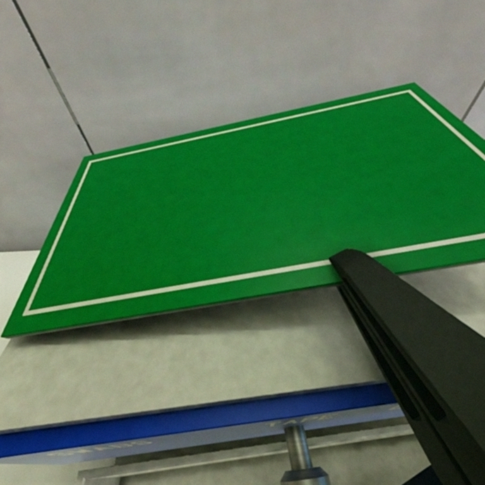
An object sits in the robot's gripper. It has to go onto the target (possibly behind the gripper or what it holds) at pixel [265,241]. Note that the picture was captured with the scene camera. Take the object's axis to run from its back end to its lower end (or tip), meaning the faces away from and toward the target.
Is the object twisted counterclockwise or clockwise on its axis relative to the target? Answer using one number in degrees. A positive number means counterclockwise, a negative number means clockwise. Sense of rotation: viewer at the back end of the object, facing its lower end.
-1
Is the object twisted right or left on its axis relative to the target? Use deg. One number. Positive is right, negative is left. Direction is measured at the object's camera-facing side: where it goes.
-1
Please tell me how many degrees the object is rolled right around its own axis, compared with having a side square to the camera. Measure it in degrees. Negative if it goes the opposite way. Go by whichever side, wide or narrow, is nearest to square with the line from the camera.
0
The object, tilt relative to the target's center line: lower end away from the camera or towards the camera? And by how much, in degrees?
12 deg away
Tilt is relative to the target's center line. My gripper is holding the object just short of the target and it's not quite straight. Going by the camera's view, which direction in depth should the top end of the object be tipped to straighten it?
Away from the camera
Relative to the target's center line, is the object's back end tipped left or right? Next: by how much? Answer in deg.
7 deg left
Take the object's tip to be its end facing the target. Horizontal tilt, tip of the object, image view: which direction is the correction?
Left
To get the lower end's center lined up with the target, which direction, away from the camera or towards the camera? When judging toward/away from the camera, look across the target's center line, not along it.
towards
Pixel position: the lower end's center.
(251, 188)
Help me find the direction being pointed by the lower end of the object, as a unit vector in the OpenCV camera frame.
[0.17, 0.54, 0.83]
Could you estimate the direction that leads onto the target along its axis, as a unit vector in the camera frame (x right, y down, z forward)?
[0.03, 0.70, 0.71]
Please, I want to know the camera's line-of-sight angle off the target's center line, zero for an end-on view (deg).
45
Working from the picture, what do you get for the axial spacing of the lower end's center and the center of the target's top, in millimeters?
35.5
